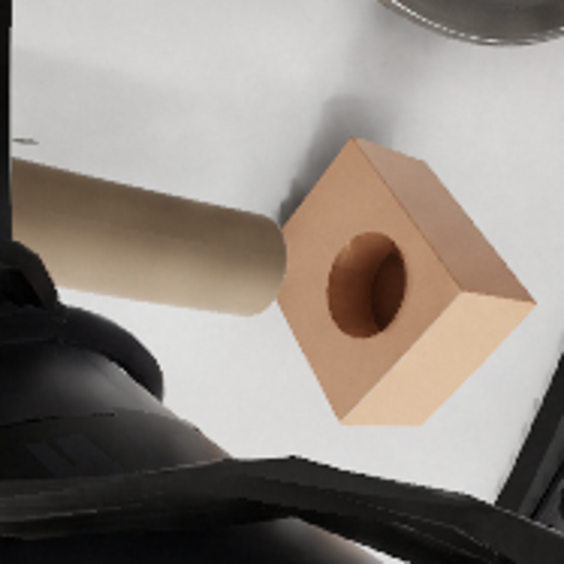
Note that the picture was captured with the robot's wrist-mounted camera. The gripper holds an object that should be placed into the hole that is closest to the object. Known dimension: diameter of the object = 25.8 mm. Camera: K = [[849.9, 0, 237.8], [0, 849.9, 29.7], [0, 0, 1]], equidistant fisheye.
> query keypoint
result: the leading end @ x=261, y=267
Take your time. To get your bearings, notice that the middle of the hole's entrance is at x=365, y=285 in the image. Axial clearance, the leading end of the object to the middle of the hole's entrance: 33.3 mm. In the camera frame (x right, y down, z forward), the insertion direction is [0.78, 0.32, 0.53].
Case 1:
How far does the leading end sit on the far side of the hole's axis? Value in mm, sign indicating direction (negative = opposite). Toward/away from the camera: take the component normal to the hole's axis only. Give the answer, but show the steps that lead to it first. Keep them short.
Leading end at x=261, y=267, hole at x=365, y=285
Gap along the axis ≈ 33.3 mm
Pushed straight in, it lands at x=355, y=285
Its miss has a component of 9.1 px further from the camera
Scale that way ≈ 2.62 px/mm
Offset = 9.1 / 2.62 = 3.5 mm
Answer: 3.5
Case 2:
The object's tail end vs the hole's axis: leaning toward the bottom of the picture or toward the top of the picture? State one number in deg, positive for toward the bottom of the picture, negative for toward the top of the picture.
2
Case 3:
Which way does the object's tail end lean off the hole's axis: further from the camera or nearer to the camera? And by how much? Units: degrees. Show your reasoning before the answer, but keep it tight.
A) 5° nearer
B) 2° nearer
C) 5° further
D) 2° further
If it were straight, the object would be seen about 52° from end-on
It's seen about 57° from end-on
Its tail end leans 57 - 52 = 5° further from the camera, so its leading end points nearer to the camera
Answer: C
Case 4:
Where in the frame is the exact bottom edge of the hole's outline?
x=354, y=338
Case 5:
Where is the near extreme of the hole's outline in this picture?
x=405, y=292
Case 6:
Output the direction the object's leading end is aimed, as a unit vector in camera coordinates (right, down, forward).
[0.84, 0.28, 0.47]
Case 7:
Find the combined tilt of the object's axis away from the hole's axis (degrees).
6
